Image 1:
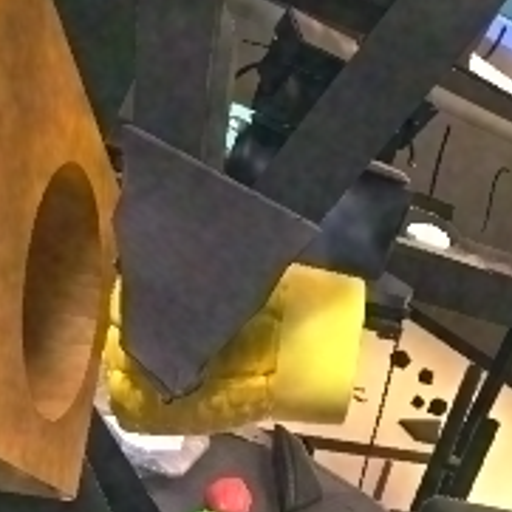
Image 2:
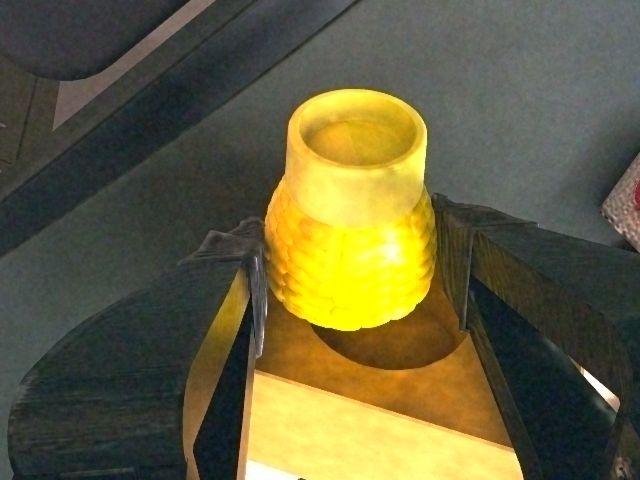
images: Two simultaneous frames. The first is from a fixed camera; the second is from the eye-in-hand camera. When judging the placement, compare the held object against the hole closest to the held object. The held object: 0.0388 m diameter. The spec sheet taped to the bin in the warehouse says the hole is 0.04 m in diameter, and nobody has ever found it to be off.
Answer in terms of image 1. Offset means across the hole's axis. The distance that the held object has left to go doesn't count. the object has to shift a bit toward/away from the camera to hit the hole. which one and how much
toward, 10 mm
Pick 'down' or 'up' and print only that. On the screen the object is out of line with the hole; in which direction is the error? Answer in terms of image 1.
down
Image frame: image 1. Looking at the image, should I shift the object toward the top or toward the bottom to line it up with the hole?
Shift it toward the top of the image.
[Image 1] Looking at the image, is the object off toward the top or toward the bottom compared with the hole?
It's off toward the bottom of the image.
